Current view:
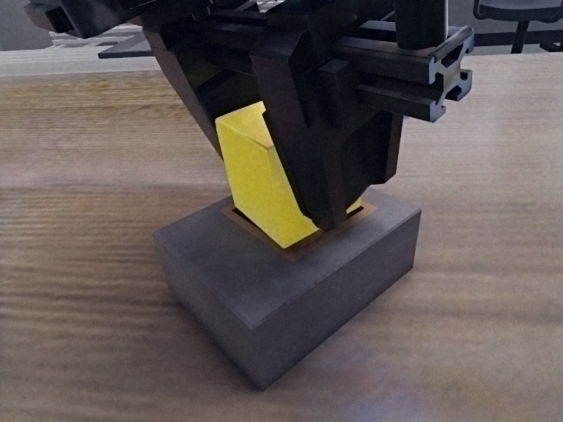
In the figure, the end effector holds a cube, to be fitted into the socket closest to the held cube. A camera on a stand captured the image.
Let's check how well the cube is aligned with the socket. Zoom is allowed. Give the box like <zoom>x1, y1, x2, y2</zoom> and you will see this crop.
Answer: <zoom>190, 70, 420, 300</zoom>
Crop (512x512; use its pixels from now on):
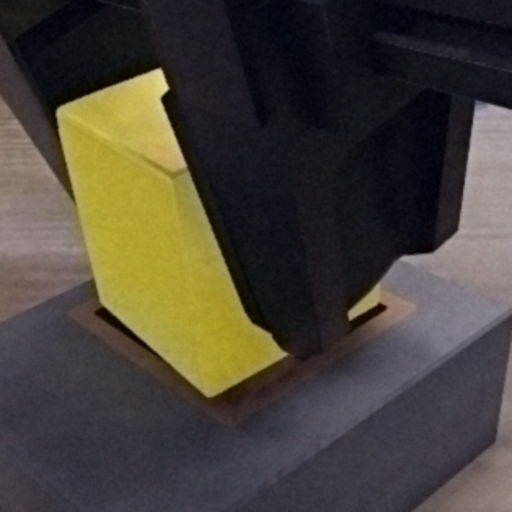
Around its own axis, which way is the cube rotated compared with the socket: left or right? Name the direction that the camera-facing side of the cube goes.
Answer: Left
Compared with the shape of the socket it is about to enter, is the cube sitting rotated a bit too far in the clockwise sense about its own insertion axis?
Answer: Yes
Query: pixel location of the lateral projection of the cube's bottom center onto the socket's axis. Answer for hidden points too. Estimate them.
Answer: (238, 302)
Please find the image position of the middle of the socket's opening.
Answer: (238, 309)
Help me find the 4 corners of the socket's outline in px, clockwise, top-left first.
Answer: (91, 312), (243, 236), (390, 307), (231, 407)
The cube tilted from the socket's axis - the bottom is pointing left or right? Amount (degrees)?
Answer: 4° right
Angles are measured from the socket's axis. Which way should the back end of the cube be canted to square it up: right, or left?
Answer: It should be canted right.
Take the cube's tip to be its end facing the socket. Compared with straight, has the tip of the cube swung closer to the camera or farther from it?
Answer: farther
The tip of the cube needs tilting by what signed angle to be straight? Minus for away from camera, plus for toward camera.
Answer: +2°
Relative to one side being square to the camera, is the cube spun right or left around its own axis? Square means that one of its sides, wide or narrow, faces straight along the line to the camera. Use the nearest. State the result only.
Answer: Right
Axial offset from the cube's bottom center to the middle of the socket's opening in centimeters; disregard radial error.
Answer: 0.12 cm
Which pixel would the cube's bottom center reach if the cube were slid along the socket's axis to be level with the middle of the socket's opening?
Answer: (235, 312)
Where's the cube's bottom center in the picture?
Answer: (235, 305)
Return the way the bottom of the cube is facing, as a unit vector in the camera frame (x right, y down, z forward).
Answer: [0.13, 0.80, 0.58]
